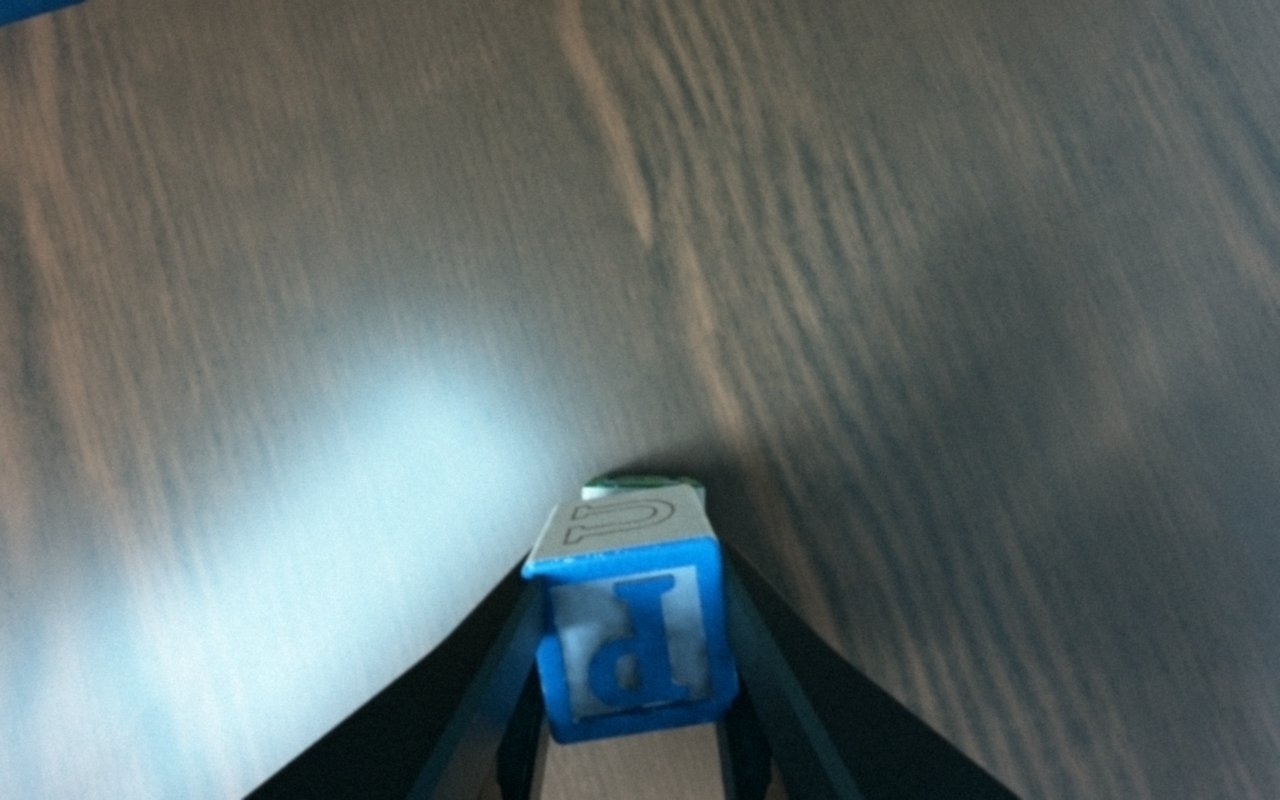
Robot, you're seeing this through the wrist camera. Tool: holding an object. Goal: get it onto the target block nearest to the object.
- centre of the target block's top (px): [643, 547]
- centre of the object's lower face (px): [633, 559]
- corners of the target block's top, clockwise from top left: [582, 484], [704, 484], [706, 613], [580, 613]
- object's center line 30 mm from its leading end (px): [633, 643]
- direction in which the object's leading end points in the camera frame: [-0.02, -0.09, 1.00]

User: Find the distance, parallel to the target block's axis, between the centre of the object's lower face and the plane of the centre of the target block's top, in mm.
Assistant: Can't tell exactly when looking along the axis: probably 4 to 17 mm. A side view would settle it.
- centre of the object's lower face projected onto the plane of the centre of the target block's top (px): [632, 547]
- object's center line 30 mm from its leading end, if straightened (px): [634, 606]
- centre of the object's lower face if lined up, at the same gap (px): [645, 559]

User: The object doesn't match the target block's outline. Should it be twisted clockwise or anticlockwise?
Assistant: clockwise

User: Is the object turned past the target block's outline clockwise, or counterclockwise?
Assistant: counterclockwise

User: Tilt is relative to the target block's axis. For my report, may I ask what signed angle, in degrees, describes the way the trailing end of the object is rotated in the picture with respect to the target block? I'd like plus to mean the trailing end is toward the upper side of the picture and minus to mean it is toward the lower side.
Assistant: -10.9°

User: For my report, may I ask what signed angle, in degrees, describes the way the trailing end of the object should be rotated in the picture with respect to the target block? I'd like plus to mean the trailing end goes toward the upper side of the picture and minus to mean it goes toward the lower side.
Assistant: +10.9°
